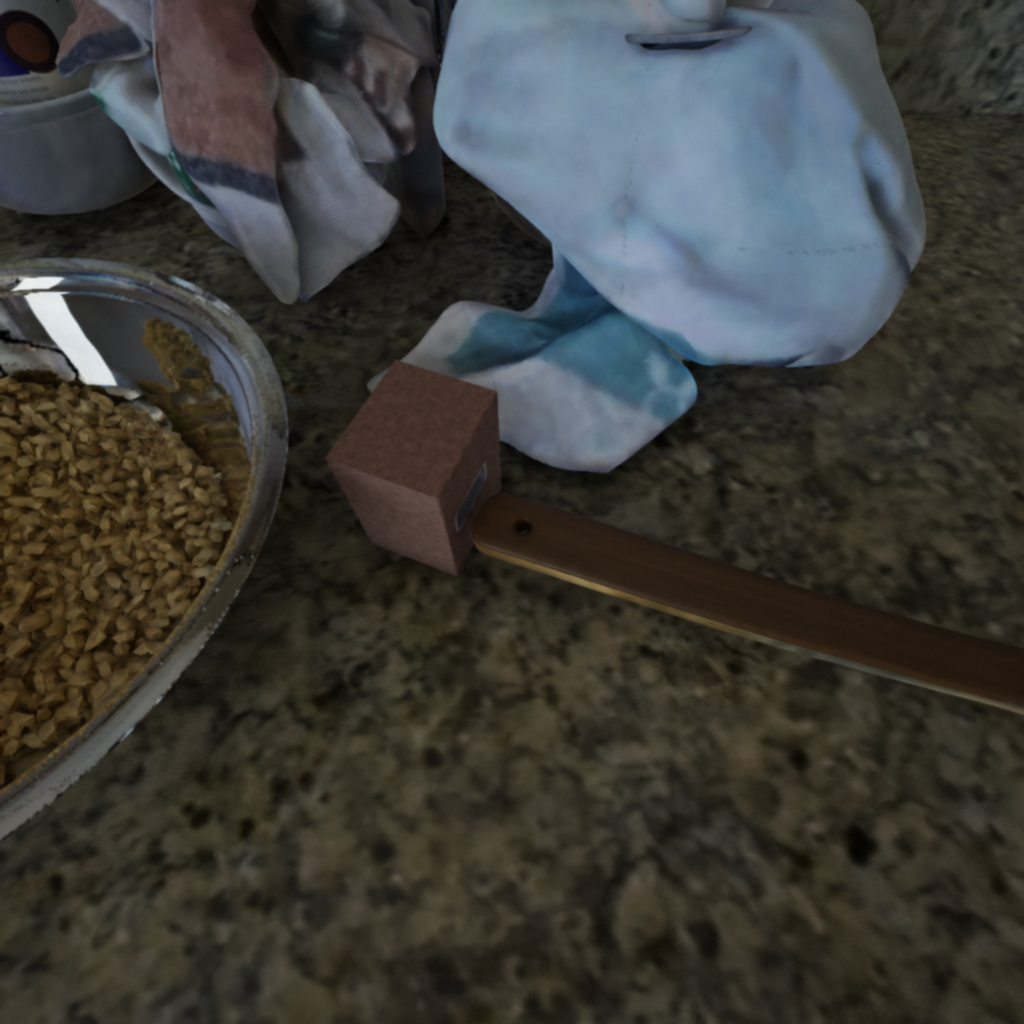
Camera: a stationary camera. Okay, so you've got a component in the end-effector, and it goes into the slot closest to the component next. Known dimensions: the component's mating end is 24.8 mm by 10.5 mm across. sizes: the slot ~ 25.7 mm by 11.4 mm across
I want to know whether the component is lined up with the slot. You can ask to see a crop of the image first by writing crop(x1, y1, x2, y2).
crop(380, 320, 720, 660)
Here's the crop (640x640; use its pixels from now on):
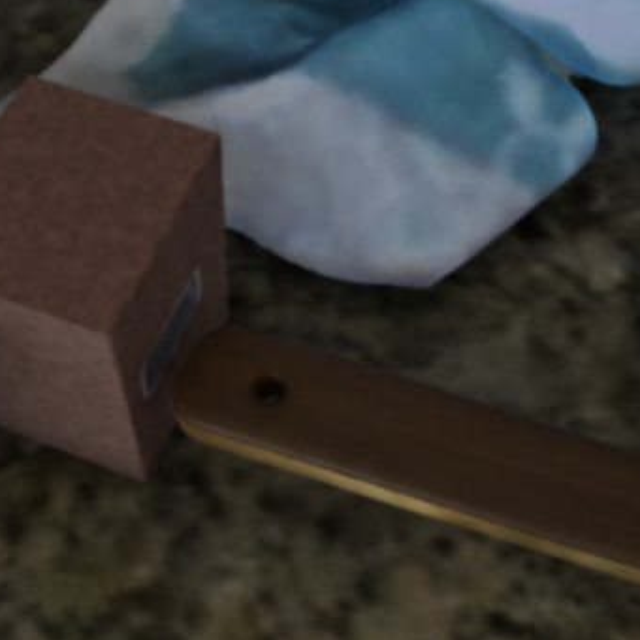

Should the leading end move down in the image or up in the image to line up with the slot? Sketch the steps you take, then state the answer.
Leading end at (185, 373), slot at (172, 332)
Gap along the axis ≈ 6.0 mm
Pushed straight in, it lands at (158, 363)
Its miss has a component of 33.3 px down in the image
Scale that way ≈ 4.82 px/mm
Offset = 33.3 / 4.82 = 6.9 mm
So: up

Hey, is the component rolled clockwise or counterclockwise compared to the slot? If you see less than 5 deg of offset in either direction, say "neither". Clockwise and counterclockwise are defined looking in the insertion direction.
neither

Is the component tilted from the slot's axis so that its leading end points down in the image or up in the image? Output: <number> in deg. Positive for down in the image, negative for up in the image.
+2

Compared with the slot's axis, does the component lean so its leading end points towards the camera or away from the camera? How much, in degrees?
away, 6 deg

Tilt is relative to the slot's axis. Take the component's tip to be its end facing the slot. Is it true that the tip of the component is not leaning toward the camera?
Yes

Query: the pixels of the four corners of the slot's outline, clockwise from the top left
(195, 270), (198, 299), (148, 396), (143, 369)

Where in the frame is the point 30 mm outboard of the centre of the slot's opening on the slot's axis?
(307, 380)

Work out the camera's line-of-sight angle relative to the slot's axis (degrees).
74 deg

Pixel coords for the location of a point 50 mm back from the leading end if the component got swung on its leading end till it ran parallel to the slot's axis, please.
(418, 457)

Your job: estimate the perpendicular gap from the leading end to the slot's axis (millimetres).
7.2 mm

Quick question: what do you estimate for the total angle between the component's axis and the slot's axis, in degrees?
6 deg
